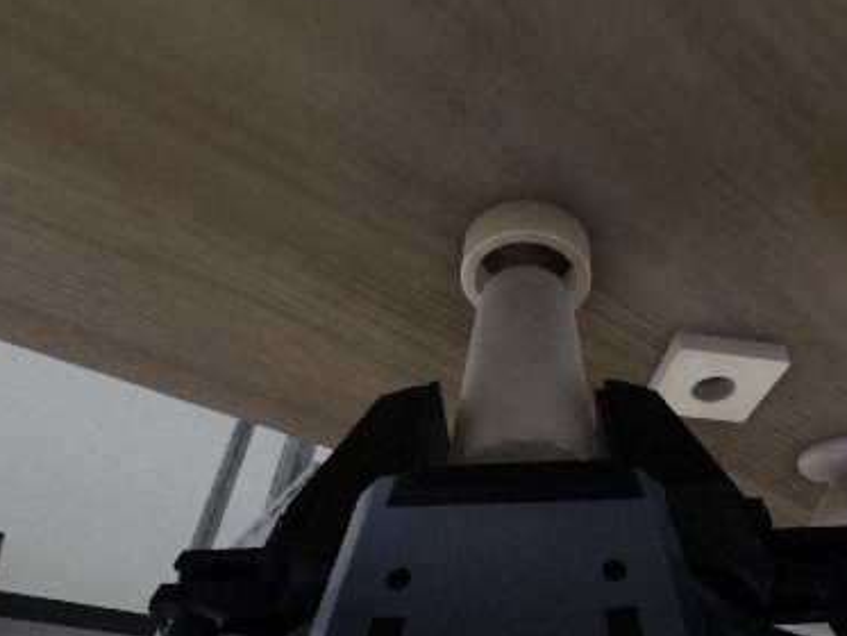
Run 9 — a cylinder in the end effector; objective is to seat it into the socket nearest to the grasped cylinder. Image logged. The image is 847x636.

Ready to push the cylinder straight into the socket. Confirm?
No. Tilt the cylinder's back end 24 deg farther from the camera, pivoting on its leading end. Move the cylinder 2.6 mm closer to the camera. Then push it straight in.
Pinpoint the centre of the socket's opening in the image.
(526, 283)
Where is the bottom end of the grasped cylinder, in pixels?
(525, 310)
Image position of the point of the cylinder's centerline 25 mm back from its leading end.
(525, 345)
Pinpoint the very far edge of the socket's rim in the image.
(525, 319)
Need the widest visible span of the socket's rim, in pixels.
104
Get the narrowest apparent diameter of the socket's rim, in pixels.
76
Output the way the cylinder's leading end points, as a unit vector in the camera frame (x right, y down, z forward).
[-0.04, -0.46, 0.89]
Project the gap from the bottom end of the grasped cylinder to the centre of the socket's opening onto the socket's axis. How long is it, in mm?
9.0 mm
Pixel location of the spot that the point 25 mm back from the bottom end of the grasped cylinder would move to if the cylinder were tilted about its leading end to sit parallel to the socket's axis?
(523, 374)
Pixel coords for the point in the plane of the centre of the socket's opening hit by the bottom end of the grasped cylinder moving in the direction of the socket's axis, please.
(526, 289)
